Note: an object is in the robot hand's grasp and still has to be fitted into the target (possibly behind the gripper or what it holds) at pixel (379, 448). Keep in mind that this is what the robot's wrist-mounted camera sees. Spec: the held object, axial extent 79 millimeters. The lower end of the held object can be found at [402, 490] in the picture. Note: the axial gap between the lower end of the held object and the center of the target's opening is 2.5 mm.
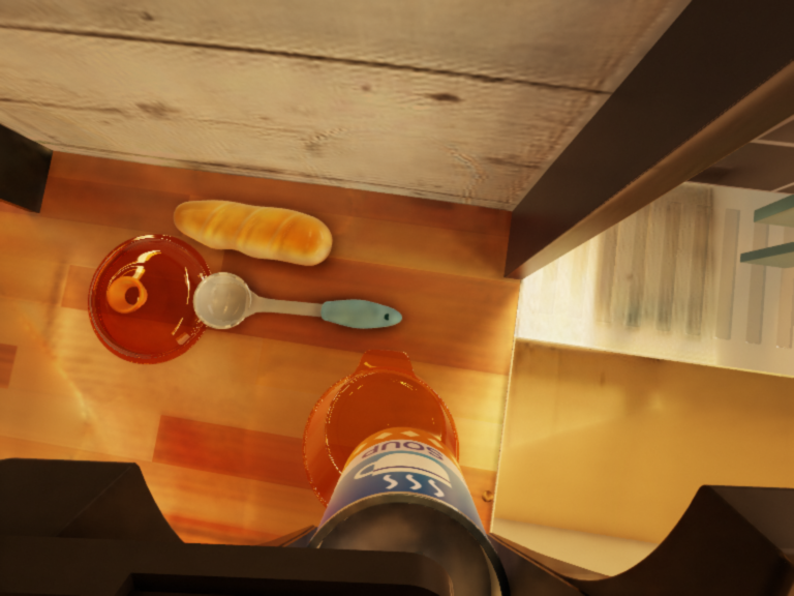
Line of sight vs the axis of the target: 19°
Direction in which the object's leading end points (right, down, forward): [0.02, 0.08, 1.00]
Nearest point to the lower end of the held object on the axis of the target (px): [379, 450]
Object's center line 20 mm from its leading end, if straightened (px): [400, 510]
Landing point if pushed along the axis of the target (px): [402, 488]

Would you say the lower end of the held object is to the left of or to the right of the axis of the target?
Right

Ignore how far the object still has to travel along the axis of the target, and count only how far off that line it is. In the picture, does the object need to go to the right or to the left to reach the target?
It needs to go to the left.

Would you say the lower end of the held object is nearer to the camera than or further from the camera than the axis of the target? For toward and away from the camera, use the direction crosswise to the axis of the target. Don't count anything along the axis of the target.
Further

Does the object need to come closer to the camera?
Yes.
